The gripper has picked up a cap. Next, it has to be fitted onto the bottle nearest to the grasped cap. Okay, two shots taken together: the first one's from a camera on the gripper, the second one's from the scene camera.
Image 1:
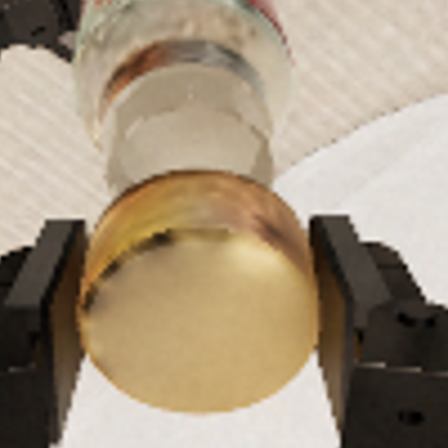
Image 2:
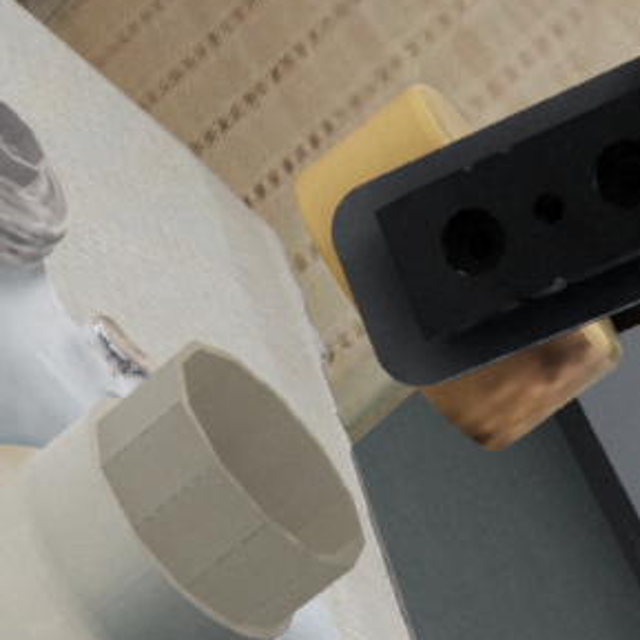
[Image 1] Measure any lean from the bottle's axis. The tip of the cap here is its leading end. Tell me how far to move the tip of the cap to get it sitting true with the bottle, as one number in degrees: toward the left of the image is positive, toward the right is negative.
3.5°
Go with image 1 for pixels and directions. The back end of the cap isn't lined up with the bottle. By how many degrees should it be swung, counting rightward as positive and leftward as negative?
+3.5°
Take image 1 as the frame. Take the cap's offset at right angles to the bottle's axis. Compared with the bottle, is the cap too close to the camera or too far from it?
Too far
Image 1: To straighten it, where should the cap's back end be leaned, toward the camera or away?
It should be leaned away from the camera.
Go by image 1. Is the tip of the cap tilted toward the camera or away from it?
away
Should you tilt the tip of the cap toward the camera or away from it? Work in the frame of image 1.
toward
